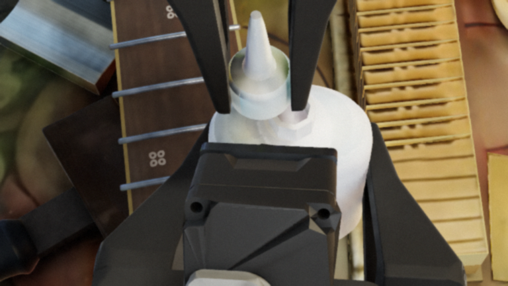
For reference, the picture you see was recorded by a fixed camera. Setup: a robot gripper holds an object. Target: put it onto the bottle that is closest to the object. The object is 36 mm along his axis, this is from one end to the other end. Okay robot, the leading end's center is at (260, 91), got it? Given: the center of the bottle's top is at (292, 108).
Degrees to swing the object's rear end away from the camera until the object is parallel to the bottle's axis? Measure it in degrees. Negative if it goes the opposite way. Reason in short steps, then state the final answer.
Leading end at (260, 91)
30 mm back along its center line: (256, 27)
If it were straight, that would be at (256, 35)
The difference has a component of 7.8 px away from the camera
At about 3.89 px/mm, that's 7.8 / 3.89 = 2.0 mm
Its rear end leans asin(2.0 / 30) = 4° that way, so its leading end points toward the camera
Answer: -4
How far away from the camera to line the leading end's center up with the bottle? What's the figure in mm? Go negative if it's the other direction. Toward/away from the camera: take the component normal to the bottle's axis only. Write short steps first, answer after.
Leading end at (260, 91), bottle at (292, 108)
Gap along the axis ≈ 4.0 mm
Pushed straight on, it lands at (261, 98)
Its miss has a component of 11.7 px away from the camera
Scale that way ≈ 3.52 px/mm
Offset = 11.7 / 3.52 = 3.3 mm
Answer: -3.3
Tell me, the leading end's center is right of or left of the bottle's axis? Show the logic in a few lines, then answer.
Leading end at (260, 91), bottle at (292, 108)
Gap along the axis ≈ 4.0 mm
Pushed straight on, it lands at (261, 98)
Its miss has a component of 29.9 px left
Scale that way ≈ 3.86 px/mm
Offset = 29.9 / 3.86 = 7.7 mm
Answer: Left
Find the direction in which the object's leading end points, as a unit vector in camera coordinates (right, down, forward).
[0.04, 0.43, 0.90]
